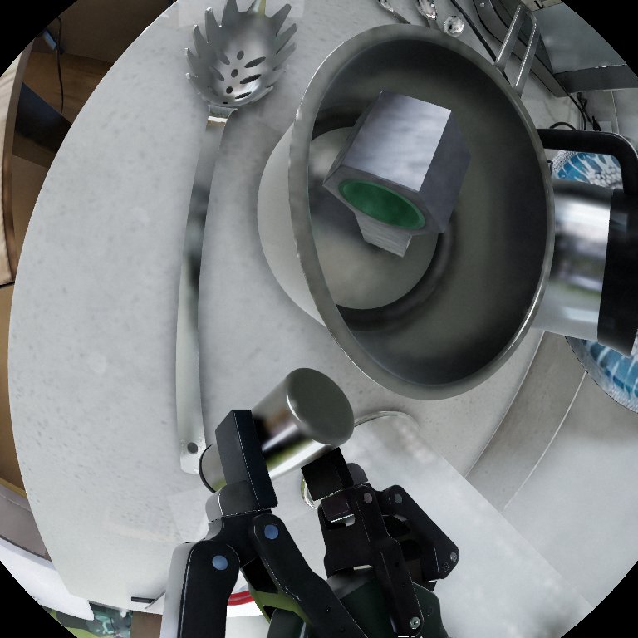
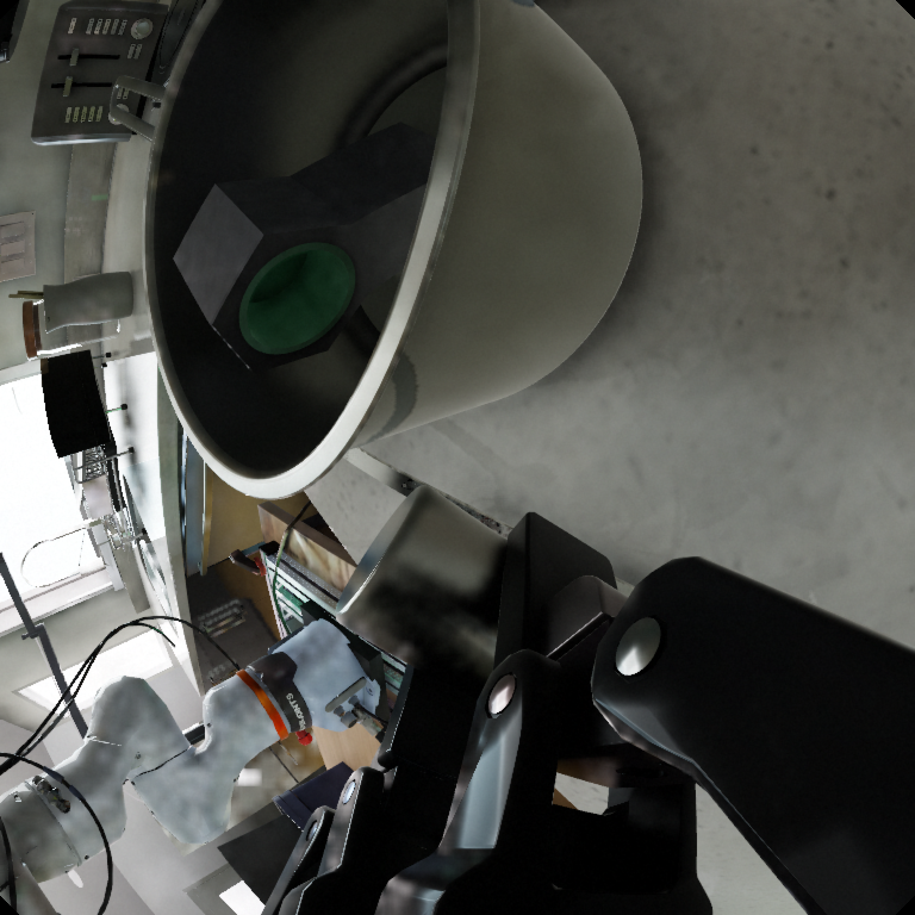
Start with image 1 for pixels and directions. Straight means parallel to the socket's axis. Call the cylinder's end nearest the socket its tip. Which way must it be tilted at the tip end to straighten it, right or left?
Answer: left
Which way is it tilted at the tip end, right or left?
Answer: right
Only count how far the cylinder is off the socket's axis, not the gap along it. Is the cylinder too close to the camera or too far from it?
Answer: Too close
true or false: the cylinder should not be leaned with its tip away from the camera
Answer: false
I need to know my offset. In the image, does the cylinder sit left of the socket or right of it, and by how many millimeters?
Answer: Right of it, 13 mm
